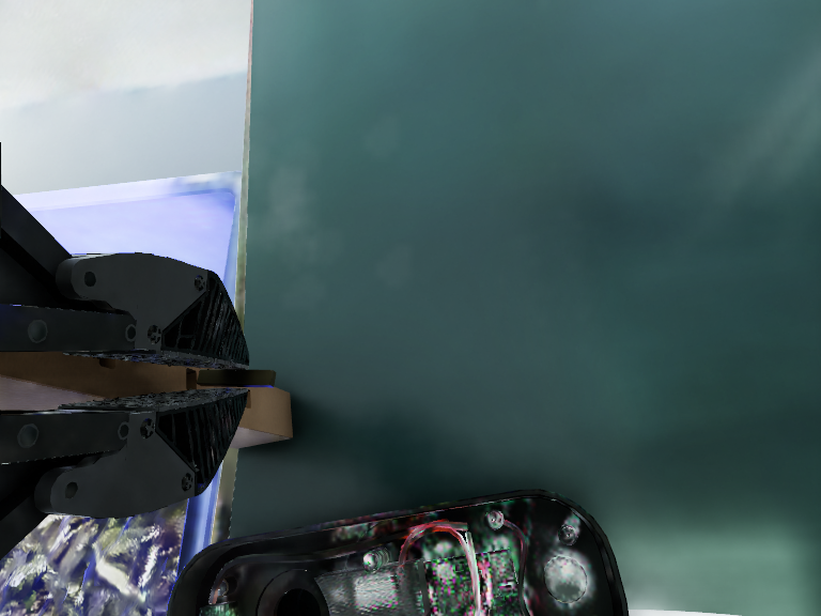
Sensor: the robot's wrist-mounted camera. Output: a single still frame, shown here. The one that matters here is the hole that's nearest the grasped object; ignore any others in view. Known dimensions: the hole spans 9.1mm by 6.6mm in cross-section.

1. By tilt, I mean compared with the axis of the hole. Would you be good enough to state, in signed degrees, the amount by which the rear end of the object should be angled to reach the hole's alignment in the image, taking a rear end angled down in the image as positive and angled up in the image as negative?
-11°
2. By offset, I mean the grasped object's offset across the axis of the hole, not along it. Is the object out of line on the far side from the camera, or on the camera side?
On the camera side, 3 mm.
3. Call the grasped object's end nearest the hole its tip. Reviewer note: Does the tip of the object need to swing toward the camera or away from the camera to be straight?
The tip needs to swing 2° toward the camera.
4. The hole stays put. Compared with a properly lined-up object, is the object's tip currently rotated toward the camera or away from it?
The tip is rotated 2° away from the camera.
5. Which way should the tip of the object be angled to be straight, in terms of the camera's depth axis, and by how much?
Toward the camera, 2°
